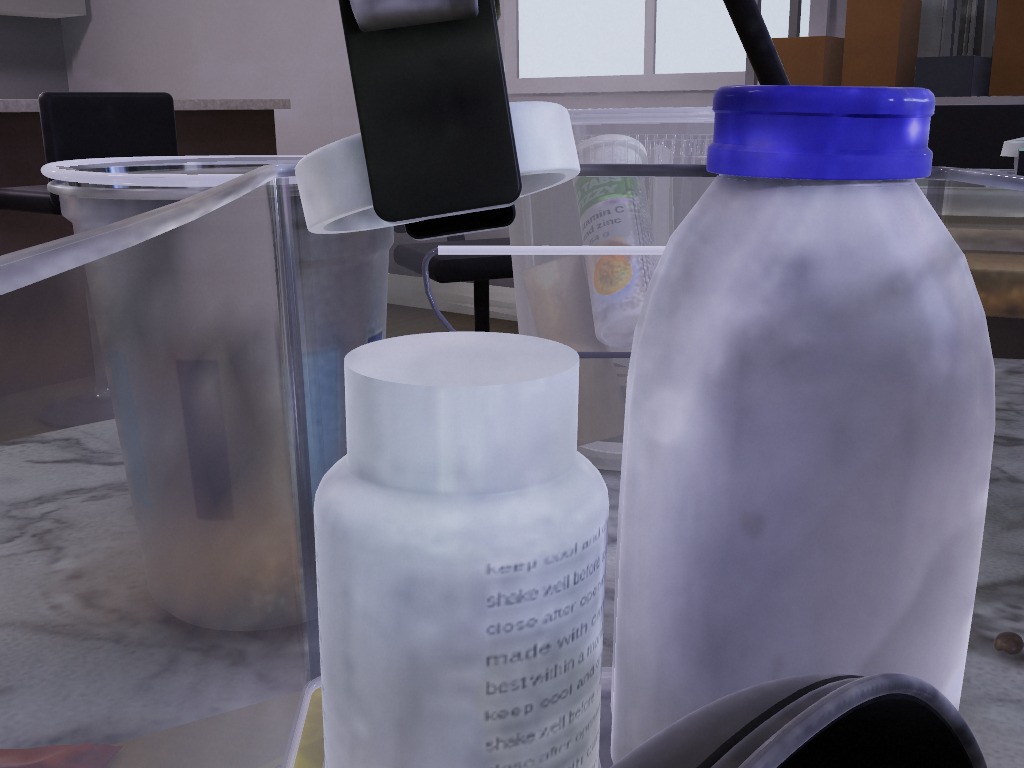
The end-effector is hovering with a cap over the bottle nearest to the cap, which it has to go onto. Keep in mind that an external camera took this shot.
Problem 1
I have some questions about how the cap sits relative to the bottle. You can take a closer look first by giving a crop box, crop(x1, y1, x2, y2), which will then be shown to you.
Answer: crop(220, 40, 650, 470)
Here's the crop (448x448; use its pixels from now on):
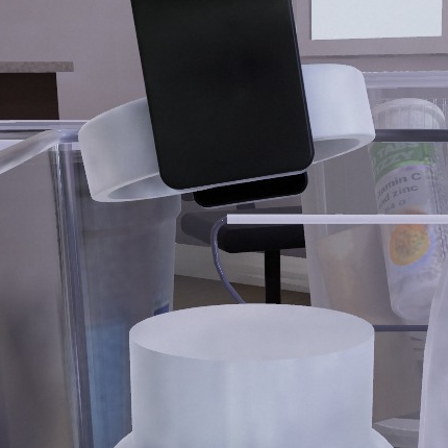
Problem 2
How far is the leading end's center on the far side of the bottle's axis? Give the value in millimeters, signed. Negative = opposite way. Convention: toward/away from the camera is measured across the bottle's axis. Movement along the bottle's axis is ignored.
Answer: +1.5
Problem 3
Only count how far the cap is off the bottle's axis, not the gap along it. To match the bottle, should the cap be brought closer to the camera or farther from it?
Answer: Closer
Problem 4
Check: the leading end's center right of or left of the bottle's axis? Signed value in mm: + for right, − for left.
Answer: -2.2
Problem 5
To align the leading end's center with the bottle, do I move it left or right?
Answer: Right
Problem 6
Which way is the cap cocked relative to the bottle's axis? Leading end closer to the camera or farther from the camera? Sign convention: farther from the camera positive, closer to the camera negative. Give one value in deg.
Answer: -10.8
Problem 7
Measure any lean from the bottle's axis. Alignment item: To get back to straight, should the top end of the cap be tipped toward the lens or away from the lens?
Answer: The top end should be tipped 10.8° toward the lens.
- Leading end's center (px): x=234, y=170
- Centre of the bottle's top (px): x=252, y=328
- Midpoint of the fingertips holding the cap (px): x=250, y=204
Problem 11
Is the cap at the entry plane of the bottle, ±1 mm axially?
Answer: No
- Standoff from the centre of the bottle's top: 25.9 mm
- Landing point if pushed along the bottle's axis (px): x=239, y=326
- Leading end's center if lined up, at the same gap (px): x=248, y=171
